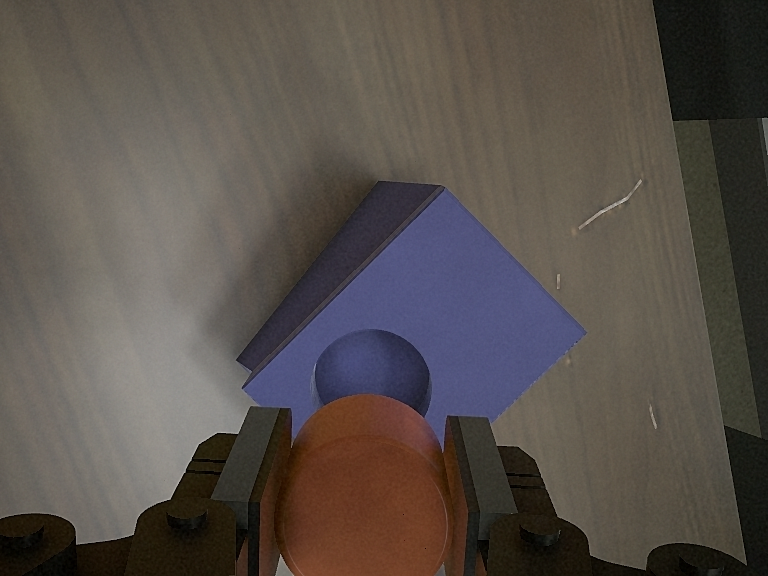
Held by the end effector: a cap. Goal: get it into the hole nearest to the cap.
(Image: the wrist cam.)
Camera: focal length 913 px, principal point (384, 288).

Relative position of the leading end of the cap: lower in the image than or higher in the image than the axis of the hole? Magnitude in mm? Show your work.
Leading end at (366, 469), hole at (371, 388)
Gap along the axis ≈ 84.4 mm
Pushed straight in, it lands at (374, 364)
Its miss has a component of 24.4 px toward the top of the picture
Scale that way ≈ 3.66 px/mm
Offset = 24.4 / 3.66 = 6.7 mm
=> higher, 6.7 mm

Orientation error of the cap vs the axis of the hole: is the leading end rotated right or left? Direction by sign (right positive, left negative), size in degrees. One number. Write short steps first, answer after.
Leading end at (366, 469)
20 mm back along its center line: (364, 514)
If it were straight, that would be at (363, 512)
The difference has a component of 1.2 px right
At about 6.5 px/mm, that's 1.2 / 6.5 = 0.2 mm
Its rear end leans asin(0.2 / 20) = 1° that way, so its leading end points left
=> -1

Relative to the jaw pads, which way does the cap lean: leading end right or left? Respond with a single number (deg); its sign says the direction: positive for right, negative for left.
0

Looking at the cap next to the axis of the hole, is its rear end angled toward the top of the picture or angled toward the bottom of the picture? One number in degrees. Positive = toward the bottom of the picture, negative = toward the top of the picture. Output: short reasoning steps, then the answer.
Leading end at (366, 469)
20 mm back along its center line: (364, 514)
If it were straight, that would be at (363, 512)
The difference has a component of 1.5 px toward the bottom of the picture
At about 6.23 px/mm, that's 1.5 / 6.23 = 0.2 mm
Its rear end leans asin(0.2 / 20) = 1° that way, so its leading end points toward the top of the picture
=> 1
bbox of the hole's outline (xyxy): [310, 328, 431, 447]
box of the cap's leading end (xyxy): [288, 393, 444, 543]
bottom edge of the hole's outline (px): (371, 447)
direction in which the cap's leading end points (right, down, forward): [0.00, -0.15, 0.99]
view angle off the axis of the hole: 14 degrees
